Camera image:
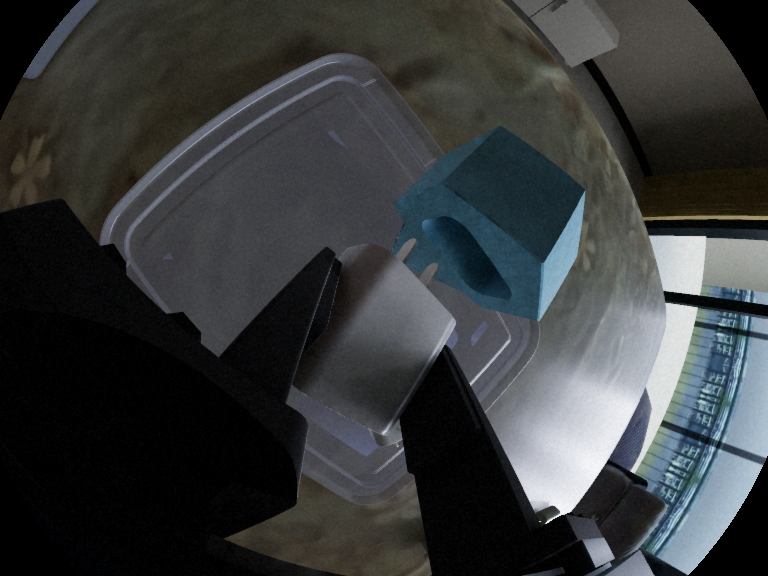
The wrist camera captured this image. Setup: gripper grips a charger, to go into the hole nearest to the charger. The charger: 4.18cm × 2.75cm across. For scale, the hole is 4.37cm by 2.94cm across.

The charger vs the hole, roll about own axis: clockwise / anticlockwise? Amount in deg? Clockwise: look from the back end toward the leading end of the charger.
7 degrees clockwise
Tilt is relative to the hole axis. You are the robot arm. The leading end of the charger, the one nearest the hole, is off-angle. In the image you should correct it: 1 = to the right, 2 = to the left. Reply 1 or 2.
1
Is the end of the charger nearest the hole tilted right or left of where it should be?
left
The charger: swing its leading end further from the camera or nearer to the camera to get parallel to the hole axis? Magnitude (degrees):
7 degrees nearer
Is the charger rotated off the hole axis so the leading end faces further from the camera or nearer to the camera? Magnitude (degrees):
7 degrees further
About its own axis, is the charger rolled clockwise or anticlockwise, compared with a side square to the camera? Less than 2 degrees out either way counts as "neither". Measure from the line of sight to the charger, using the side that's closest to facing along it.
Clockwise
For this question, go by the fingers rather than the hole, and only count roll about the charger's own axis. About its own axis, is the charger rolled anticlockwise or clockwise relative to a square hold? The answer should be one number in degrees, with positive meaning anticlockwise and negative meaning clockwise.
-10
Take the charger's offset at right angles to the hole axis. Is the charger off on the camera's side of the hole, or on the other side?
the camera's side
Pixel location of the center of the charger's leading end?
(425, 252)
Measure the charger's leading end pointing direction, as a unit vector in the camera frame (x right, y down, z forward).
[0.54, -0.79, 0.30]
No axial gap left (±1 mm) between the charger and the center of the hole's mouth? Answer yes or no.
No
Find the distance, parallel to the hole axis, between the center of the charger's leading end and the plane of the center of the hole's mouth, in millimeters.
13 mm
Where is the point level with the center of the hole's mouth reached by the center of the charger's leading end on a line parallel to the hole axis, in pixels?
(447, 227)
